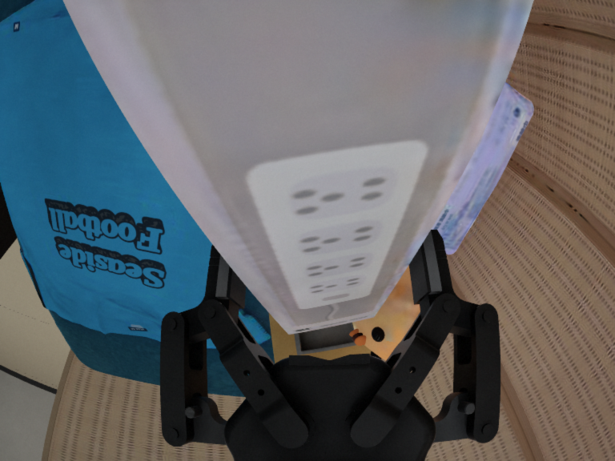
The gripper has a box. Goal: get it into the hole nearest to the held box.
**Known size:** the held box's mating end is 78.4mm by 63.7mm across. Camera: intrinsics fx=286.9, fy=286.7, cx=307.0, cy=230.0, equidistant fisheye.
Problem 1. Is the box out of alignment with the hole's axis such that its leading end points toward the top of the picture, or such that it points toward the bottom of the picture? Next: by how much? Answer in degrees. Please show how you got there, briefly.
Leading end at [325, 293]
50 mm back along its center line: [324, 274]
If it were straight, that would be at [324, 275]
The difference has a component of 1.0 px toward the top of the picture
At about 1.25 px/mm, that's 1.0 / 1.25 = 0.8 mm
Its rear end leans asin(0.8 / 50) = 1° that way, so its leading end points toward the bottom of the picture
Answer: down, 1°
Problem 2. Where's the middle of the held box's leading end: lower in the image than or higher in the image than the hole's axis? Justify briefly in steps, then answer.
Leading end at [325, 293], hole at [324, 325]
Gap along the axis ≈ 166.6 mm
Pushed straight in, it lands at [325, 323]
Its miss has a component of 1.8 px toward the top of the picture
Scale that way ≈ 0.66 px/mm
Offset = 1.8 / 0.66 = 2.7 mm
Answer: higher
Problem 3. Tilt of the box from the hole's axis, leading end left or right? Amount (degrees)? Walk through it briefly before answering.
Leading end at [325, 293]
50 mm back along its center line: [324, 274]
If it were straight, that would be at [324, 275]
The difference has a component of 0.6 px left
At about 1.33 px/mm, that's 0.6 / 1.33 = 0.5 mm
Its rear end leans asin(0.5 / 50) = 1° that way, so its leading end points right
Answer: right, 1°
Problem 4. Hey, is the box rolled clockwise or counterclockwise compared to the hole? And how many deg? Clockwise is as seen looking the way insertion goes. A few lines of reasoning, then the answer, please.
Across its leading end, its midline runs from [283, 301] to [366, 285]
Matched to the hole, that would run from [282, 300] to [366, 286]
So it's rolled about 1° counterclockwise
Answer: counterclockwise, 1°
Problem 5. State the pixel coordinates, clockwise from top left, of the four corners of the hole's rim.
[294, 308], [347, 300], [355, 341], [301, 351]
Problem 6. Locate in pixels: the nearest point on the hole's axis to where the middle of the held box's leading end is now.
[324, 296]
